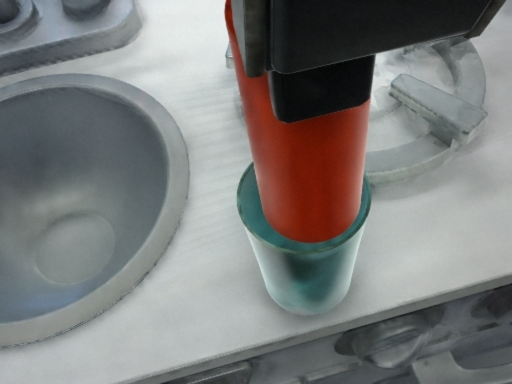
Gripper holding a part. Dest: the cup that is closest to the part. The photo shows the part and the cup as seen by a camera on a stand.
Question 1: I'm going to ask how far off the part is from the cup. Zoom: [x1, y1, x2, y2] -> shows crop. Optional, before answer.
[120, 60, 400, 340]
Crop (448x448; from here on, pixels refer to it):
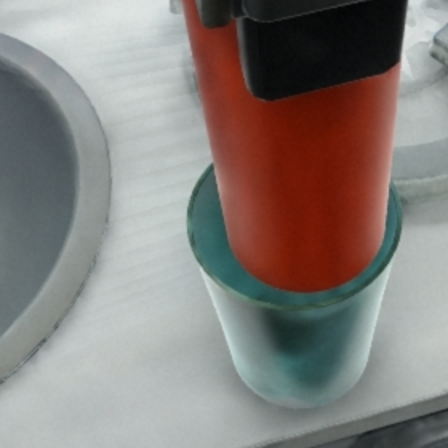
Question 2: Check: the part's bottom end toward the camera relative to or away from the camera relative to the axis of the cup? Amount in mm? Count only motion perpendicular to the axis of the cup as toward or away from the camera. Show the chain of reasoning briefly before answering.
Lower end at (305, 225), cup at (293, 213)
Gap along the axis ≈ 1.0 mm
Pushed straight in, it lands at (305, 227)
Its miss has a component of 14.3 px toward the camera
Scale that way ≈ 3.86 px/mm
Offset = 14.3 / 3.86 = 3.7 mm
Answer: Toward, 3.7 mm
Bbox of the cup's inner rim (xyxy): [191, 133, 396, 305]
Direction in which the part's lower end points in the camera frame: [0.10, 0.54, 0.83]
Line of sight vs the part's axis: 32 degrees
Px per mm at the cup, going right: 4.6
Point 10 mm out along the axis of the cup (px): (291, 188)
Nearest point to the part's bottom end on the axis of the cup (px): (292, 211)
